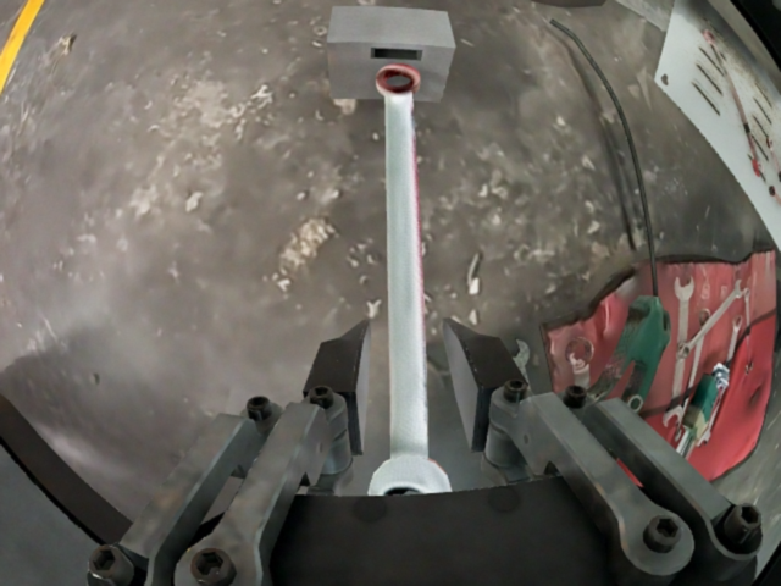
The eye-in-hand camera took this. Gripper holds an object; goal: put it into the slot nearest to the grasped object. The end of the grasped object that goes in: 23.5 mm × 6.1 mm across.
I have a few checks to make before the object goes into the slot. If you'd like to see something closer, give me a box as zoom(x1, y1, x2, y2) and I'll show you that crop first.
zoom(290, 0, 480, 190)
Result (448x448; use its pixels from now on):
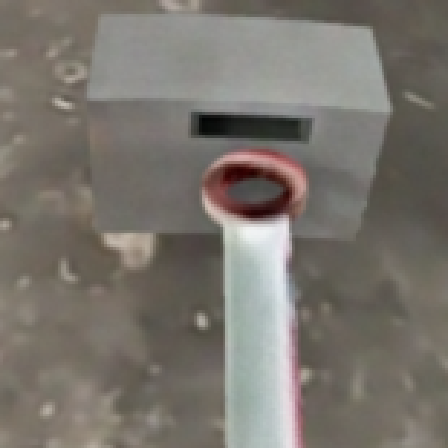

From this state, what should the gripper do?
Turn the object 7 deg clockwise, as seen from its back end. Shift the object 5.8 mm towards the camera. Then guide it straight in.
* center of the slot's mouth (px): (251, 126)
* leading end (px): (253, 158)
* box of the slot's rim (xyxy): [198, 114, 304, 140]
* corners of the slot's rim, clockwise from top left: (199, 114), (304, 119), (300, 140), (198, 135)
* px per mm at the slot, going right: 4.3
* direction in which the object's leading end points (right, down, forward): [-0.02, -0.97, 0.25]
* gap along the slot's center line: 5.7 mm
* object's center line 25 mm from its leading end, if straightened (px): (256, 228)
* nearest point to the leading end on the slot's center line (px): (251, 140)
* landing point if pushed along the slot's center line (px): (252, 144)
